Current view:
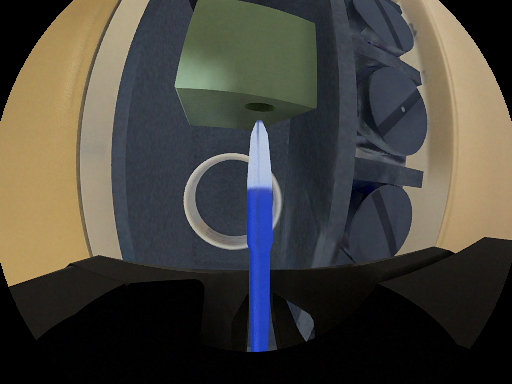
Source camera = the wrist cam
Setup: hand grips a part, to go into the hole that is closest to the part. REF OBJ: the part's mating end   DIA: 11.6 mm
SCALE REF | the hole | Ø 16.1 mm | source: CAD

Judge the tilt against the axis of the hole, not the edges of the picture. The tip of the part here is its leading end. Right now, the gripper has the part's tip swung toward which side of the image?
Left
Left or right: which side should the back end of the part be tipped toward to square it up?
Left
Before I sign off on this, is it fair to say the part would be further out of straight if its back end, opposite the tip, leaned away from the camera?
No
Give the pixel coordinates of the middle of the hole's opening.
(259, 107)
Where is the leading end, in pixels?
(259, 121)
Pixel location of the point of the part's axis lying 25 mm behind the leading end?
(259, 167)
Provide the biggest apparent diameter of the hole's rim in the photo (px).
32
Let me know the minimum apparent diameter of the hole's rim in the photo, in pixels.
9
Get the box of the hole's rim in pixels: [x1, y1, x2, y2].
[243, 102, 275, 111]
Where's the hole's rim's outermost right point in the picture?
(275, 108)
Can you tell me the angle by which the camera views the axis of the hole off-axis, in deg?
74
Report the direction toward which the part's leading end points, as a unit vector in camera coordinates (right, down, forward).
[0.00, -0.99, 0.11]
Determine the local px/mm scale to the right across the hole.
2.0
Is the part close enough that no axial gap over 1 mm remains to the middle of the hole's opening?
No
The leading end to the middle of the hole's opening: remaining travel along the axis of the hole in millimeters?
6.7 mm
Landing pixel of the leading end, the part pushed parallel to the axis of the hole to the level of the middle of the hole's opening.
(260, 108)
